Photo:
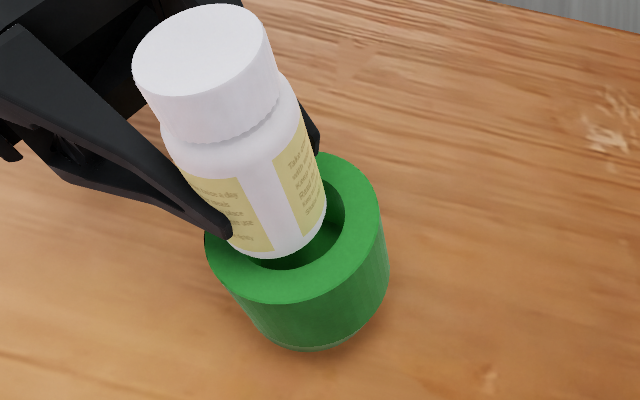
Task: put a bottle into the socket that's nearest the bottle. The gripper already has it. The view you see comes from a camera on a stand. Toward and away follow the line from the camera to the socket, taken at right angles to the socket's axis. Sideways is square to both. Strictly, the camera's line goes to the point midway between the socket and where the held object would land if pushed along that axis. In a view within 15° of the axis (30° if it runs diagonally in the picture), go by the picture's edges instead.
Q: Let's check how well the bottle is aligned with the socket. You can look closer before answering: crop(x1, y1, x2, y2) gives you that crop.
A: crop(100, 0, 450, 350)
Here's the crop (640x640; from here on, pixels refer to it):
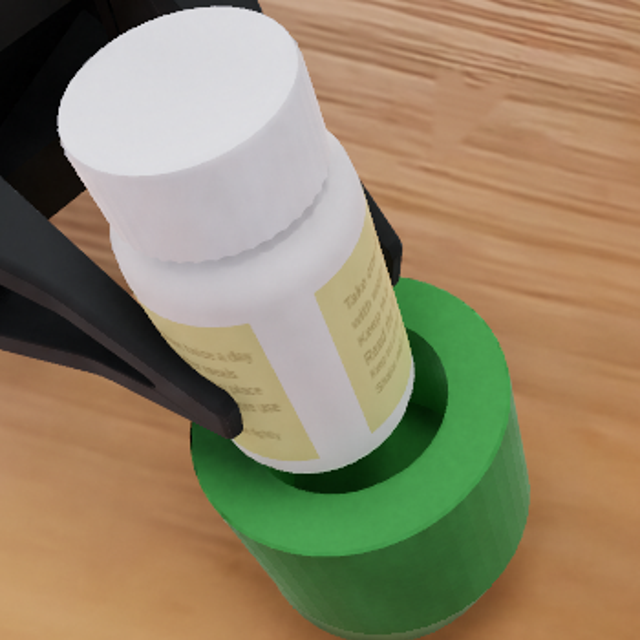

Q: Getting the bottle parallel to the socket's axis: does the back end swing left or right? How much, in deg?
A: 1° left

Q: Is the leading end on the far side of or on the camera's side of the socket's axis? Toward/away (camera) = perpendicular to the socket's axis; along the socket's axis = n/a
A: far side

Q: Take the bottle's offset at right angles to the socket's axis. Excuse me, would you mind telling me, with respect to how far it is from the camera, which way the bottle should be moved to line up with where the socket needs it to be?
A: Nearer the camera

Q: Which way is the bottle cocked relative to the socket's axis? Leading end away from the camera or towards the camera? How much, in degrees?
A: 1° away
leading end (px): (320, 393)
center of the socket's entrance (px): (345, 400)
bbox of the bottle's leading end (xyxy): [231, 317, 412, 476]
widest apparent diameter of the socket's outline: 208 px
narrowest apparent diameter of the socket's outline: 168 px
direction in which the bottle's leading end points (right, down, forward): [0.18, 0.55, 0.81]
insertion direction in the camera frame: [0.19, 0.56, 0.80]
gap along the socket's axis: 1.5 mm
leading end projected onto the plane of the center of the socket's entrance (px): (322, 397)
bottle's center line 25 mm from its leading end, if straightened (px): (282, 315)
